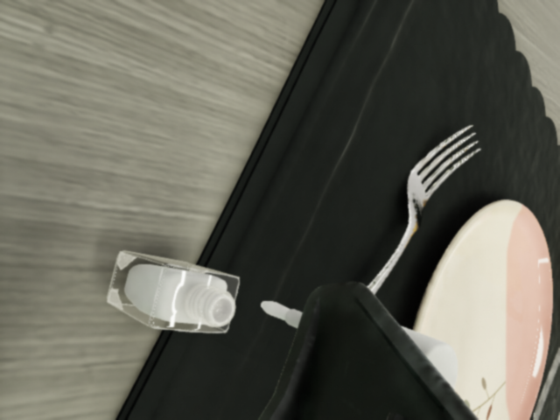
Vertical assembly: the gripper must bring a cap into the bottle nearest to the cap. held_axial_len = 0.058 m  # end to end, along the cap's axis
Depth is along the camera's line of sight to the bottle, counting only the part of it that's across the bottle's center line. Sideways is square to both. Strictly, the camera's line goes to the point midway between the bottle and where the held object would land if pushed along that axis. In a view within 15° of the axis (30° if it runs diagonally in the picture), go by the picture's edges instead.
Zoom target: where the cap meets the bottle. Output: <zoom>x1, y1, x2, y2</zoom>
<zoom>190, 220, 330, 360</zoom>
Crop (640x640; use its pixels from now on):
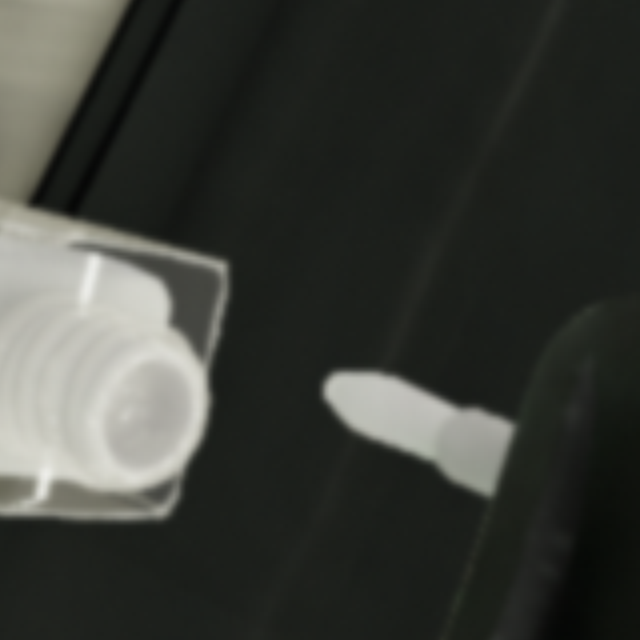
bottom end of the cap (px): (339,387)
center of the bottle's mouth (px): (150,415)
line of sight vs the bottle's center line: 40°
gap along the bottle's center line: 16 mm
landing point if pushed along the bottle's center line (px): (183,333)
